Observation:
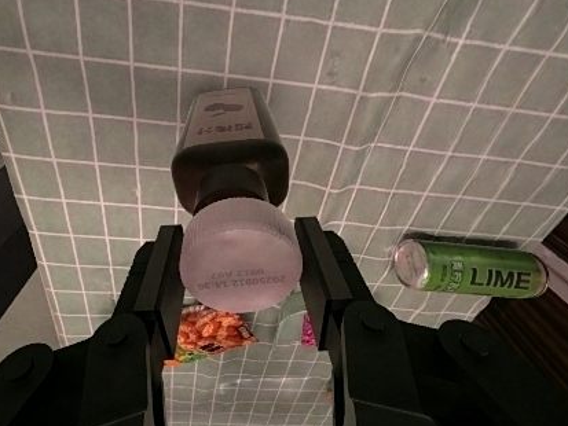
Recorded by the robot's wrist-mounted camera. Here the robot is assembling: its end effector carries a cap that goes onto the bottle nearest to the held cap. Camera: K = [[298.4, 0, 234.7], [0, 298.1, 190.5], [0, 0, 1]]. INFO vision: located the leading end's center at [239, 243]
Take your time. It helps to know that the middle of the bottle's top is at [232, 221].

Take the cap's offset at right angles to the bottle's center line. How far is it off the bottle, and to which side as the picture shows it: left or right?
2.4 mm to the right

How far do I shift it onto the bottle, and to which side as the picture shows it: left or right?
2.4 mm to the left

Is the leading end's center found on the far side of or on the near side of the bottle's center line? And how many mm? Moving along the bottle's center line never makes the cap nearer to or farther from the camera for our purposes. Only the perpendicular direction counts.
Near side, 4.3 mm

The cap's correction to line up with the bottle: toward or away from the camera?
Away

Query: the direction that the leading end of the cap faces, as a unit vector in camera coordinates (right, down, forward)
[-0.02, -0.53, 0.85]

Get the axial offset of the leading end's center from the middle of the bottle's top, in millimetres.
18.7 mm

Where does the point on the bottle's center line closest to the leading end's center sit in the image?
[233, 252]

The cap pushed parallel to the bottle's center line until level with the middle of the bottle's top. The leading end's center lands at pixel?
[238, 213]
